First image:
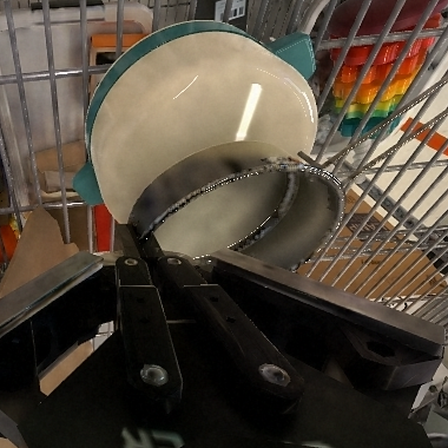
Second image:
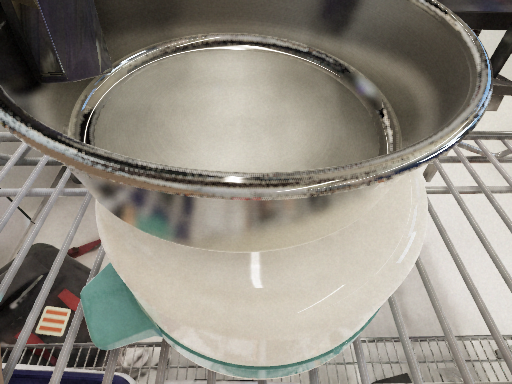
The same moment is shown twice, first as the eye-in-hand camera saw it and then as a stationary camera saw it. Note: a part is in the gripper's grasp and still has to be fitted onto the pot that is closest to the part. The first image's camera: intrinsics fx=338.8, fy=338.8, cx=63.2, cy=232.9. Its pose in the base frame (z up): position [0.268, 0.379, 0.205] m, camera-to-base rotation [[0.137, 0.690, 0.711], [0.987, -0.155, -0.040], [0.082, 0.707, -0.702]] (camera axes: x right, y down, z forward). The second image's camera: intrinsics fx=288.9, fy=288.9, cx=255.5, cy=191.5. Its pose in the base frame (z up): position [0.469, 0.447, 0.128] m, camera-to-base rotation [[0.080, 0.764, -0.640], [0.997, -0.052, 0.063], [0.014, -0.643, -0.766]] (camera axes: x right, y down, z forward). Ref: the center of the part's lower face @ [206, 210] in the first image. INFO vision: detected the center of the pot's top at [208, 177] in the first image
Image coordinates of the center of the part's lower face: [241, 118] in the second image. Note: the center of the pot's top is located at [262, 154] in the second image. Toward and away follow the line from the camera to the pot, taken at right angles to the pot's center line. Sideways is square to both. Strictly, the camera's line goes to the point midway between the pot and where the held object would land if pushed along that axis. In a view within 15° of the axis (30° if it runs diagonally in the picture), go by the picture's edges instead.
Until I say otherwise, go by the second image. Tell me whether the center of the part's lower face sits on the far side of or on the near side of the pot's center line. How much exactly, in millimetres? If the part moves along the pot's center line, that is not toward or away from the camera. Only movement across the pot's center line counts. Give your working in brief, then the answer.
The second image: leading end at [241, 118], pot at [262, 154]
The first image: leading end at [206, 210], pot at [208, 177]
Let g be the gap along the axis, d the offset away from the second image's camera, and s the offset to the right in the second image
s ≈ -7.1 mm
In the second image it looks 10.1 mm out along the axis: 0.74 g + 0.68 d + 0.03 s = 10.1
In the first image it looks 14.7 mm out along the axis: 0.7 g - 0.57 d + 0.42 s = 14.7
Solving: g = 19.9 mm, d = -6.5 mm
Answer: near side, 6.5 mm
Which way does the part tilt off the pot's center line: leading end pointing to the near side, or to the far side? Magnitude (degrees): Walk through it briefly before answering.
Leading end at [241, 118]
20 mm back along its center line: [243, 50]
If it were straight, that would be at [239, 48]
The difference has a component of 1.4 px to the near side
At about 1.89 px/mm, that's 1.4 / 1.89 = 0.7 mm
Its rear end leans asin(0.7 / 20) = 2° that way, so its leading end points to the far side
Answer: far side, 2°
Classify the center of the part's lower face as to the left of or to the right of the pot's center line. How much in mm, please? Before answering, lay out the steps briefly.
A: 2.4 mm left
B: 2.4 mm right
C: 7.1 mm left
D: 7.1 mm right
Leading end at [241, 118], pot at [262, 154]
Gap along the axis ≈ 19.9 mm
Pushed straight on, it lands at [242, 167]
Its miss has a component of 20.1 px left
Scale that way ≈ 2.84 px/mm
Offset = 20.1 / 2.84 = 7.1 mm
Answer: C
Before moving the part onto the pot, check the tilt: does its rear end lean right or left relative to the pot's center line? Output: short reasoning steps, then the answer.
Leading end at [241, 118]
20 mm back along its center line: [243, 50]
If it were straight, that would be at [239, 48]
The difference has a component of 4.0 px right
At about 4.19 px/mm, that's 4.0 / 4.19 = 1.0 mm
Its rear end leans asin(1.0 / 20) = 3° that way, so its leading end points left
Answer: right
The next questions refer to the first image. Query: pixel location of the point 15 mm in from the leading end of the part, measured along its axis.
[219, 231]
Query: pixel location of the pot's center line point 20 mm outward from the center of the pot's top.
[223, 200]
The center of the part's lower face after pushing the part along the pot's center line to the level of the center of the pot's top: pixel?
[193, 187]
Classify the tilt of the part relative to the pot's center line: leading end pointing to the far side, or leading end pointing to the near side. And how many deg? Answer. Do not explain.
near side, 3°
